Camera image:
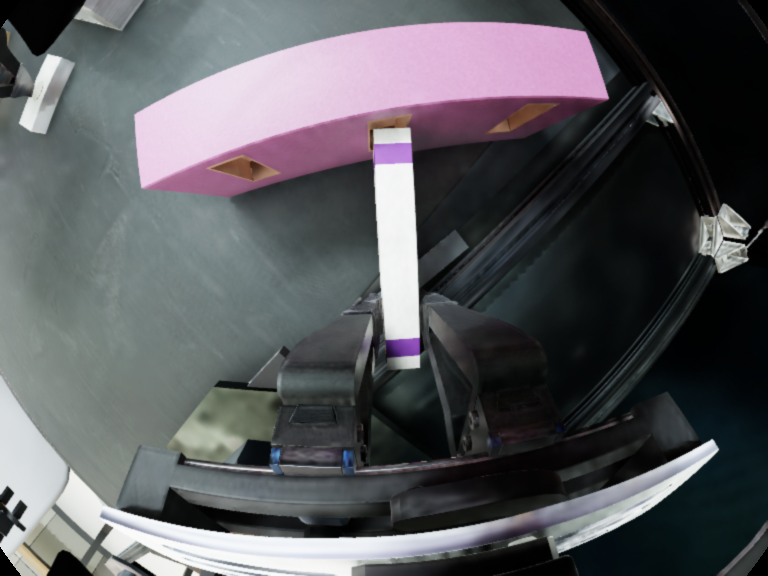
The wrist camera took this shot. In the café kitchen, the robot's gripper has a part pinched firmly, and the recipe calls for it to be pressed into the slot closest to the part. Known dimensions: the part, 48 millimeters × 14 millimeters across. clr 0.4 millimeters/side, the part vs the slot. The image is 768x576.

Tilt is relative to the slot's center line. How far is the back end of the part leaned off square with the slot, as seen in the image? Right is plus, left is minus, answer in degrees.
-9°
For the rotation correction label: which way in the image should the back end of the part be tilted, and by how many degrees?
Right, 9°
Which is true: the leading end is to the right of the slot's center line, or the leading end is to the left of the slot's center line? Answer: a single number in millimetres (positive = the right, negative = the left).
0.3
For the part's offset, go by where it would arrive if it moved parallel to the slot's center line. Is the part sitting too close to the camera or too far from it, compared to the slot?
Too far
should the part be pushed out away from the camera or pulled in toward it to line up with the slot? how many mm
pulled in toward the camera, 2.8 mm
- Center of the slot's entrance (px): (386, 135)
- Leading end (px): (388, 141)
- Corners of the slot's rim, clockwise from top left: (369, 122), (409, 115), (398, 145), (370, 150)
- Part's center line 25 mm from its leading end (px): (391, 196)
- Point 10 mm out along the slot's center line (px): (391, 157)
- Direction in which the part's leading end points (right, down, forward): [-0.06, -0.97, -0.23]
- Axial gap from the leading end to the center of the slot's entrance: 2.3 mm
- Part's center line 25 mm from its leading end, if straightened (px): (400, 195)
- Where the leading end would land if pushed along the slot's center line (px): (387, 137)
